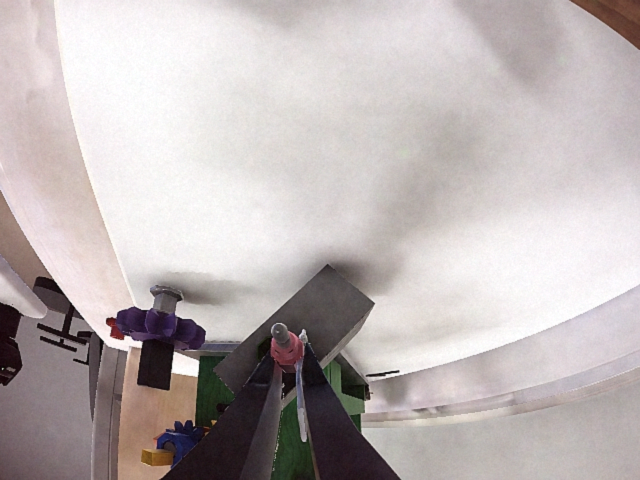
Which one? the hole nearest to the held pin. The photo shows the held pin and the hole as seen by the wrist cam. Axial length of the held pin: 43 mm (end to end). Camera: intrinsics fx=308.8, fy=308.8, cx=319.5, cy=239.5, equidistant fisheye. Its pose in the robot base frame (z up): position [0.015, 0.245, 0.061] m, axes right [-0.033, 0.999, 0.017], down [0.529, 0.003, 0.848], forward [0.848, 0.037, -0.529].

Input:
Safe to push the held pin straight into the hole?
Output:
No. Move the held pin 7 mm left and 3 mm up in the image. Then push it straight in.
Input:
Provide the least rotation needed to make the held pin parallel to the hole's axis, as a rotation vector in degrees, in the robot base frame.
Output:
[0, 0, -1]
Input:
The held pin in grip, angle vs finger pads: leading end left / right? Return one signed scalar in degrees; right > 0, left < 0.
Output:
0
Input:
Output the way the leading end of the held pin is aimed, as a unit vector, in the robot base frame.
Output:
[1.00, 0.02, 0.01]
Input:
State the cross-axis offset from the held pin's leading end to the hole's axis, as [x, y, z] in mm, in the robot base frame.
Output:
[0.0, -7.0, -3.1]
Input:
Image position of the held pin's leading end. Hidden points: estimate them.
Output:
(291, 359)
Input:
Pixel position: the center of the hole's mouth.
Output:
(273, 352)
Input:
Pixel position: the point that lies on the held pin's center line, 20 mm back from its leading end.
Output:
(286, 348)
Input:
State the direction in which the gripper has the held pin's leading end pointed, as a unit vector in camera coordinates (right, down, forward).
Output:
[-0.01, 0.53, 0.85]
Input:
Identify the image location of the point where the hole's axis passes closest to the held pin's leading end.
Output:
(272, 351)
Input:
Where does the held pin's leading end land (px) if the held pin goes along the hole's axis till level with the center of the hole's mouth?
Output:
(291, 361)
